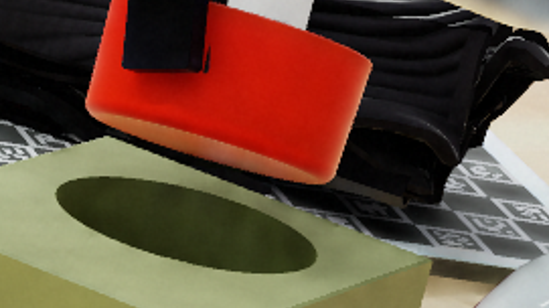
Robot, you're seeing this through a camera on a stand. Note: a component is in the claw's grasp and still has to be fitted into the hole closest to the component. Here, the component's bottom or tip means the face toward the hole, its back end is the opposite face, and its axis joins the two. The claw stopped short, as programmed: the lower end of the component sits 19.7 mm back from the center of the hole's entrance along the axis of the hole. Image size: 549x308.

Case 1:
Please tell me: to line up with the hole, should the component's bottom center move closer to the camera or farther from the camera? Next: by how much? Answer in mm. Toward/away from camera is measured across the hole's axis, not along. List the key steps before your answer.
Bottom at (206, 149), hole at (186, 224)
Gap along the axis ≈ 19.7 mm
Pushed straight in, it lands at (189, 216)
Its miss has a component of 8.3 px farther from the camera
Scale that way ≈ 1.0 px/mm
Offset = 8.3 / 1.0 = 8.3 mm
Answer: 8.3 mm closer

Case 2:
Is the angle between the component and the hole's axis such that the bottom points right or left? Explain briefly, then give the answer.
Bottom at (206, 149)
30 mm back along its center line: (238, 43)
If it were straight, that would be at (233, 45)
The difference has a component of 4.5 px right
At about 3.68 px/mm, that's 4.5 / 3.68 = 1.2 mm
Its back end leans asin(1.2 / 30) = 2° that way, so its bottom points left
Answer: Left

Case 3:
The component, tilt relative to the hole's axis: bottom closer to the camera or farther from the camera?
Closer
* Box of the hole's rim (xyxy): [55, 176, 316, 273]
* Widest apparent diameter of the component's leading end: 255 px
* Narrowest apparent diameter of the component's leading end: 23 px
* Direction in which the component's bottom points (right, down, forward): [-0.29, 0.95, -0.08]
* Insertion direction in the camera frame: [-0.23, 0.94, 0.26]
